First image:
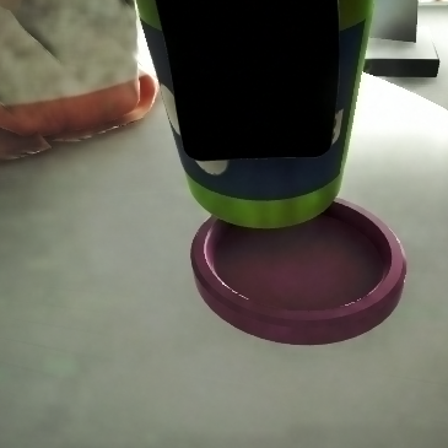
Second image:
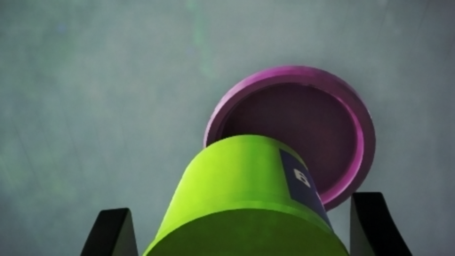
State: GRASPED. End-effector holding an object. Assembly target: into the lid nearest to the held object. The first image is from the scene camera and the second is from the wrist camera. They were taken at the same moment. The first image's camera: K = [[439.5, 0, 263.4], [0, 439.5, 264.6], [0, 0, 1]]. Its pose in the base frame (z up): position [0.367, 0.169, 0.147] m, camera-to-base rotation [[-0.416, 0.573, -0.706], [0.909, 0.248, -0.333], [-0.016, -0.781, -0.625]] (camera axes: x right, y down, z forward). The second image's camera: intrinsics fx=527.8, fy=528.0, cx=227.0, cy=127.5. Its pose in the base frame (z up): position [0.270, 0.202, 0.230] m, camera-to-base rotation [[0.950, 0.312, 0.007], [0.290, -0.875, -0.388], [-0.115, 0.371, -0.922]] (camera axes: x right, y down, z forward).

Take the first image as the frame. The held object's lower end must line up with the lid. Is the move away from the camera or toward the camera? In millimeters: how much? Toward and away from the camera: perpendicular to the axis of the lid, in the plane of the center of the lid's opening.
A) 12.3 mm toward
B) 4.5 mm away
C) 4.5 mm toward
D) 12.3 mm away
A

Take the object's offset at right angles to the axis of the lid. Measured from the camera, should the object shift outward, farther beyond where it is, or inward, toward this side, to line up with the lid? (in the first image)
Inward

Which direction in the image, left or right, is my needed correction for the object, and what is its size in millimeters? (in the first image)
Right, 7.7 mm

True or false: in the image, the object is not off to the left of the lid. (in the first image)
False

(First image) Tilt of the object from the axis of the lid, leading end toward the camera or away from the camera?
away

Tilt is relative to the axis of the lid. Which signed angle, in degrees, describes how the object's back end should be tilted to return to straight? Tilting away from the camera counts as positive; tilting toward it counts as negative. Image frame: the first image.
+6°
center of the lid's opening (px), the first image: [296, 243]
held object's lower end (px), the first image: [264, 179]
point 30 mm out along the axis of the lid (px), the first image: [301, 111]
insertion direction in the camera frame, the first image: [0.02, 0.78, 0.62]
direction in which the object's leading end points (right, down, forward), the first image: [0.03, 0.71, 0.70]
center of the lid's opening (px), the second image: [287, 150]
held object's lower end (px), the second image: [244, 191]
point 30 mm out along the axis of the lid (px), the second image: [285, 202]
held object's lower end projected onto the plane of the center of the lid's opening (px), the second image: [247, 175]
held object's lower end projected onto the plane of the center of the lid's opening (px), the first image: [264, 214]
